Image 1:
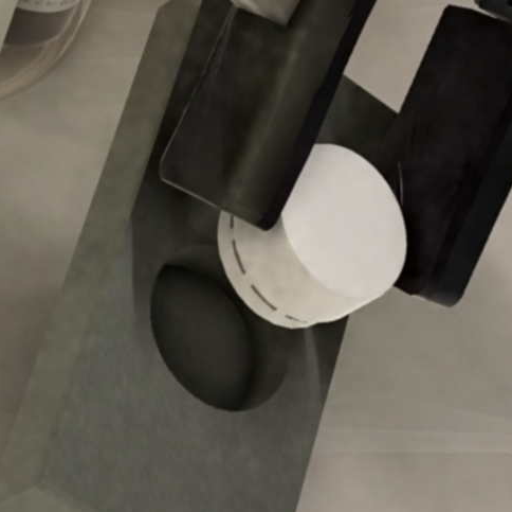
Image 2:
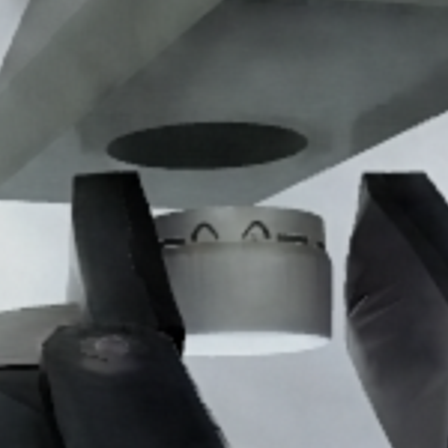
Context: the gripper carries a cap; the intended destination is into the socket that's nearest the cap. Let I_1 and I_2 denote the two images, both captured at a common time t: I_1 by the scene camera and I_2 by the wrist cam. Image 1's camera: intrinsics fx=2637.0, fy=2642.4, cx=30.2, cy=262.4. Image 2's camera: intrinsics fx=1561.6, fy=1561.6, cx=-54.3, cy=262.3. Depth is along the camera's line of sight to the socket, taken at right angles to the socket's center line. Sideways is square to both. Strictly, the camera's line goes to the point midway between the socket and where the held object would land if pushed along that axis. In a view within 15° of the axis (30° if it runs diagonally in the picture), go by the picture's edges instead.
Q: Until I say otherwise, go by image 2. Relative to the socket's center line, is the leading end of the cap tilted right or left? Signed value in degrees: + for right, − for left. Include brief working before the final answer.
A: Leading end at (228, 224)
10 mm back along its center line: (231, 313)
If it were straight, that would be at (230, 313)
The difference has a component of 0.7 px right
At about 9.28 px/mm, that's 0.7 / 9.28 = 0.1 mm
Its rear end leans asin(0.1 / 10) = 1° that way, so its leading end points left
Answer: -1

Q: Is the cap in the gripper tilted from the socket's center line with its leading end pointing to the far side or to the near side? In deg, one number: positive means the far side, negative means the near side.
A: 0

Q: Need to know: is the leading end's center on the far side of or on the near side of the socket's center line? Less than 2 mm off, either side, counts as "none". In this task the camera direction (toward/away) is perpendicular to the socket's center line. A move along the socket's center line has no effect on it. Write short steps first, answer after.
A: Image 2: leading end at (228, 224), socket at (205, 147)
Image 1: leading end at (279, 253), socket at (220, 327)
Let g be the gap along the axis, d the offset away from image 2's camera, and s the offset to the right in image 2
s ≈ 2.3 mm
In image 2 it looks 8.5 mm out along the axis: 0.97 g + 0.24 d = 8.5
In image 1 it looks -5.2 mm across the axis (down is positive): 0.87 d + 0.49 s = -5.2
Solving: g = 10.6 mm, d = -7.3 mm
Answer: Near side
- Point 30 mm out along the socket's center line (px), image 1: (365, 254)
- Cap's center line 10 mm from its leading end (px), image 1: (327, 229)
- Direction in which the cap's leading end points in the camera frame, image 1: [-0.55, 0.31, 0.77]
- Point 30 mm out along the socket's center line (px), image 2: (212, 405)
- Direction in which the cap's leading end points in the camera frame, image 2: [0.00, -0.99, 0.16]
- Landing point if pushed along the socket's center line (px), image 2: (225, 131)
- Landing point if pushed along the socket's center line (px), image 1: (230, 279)
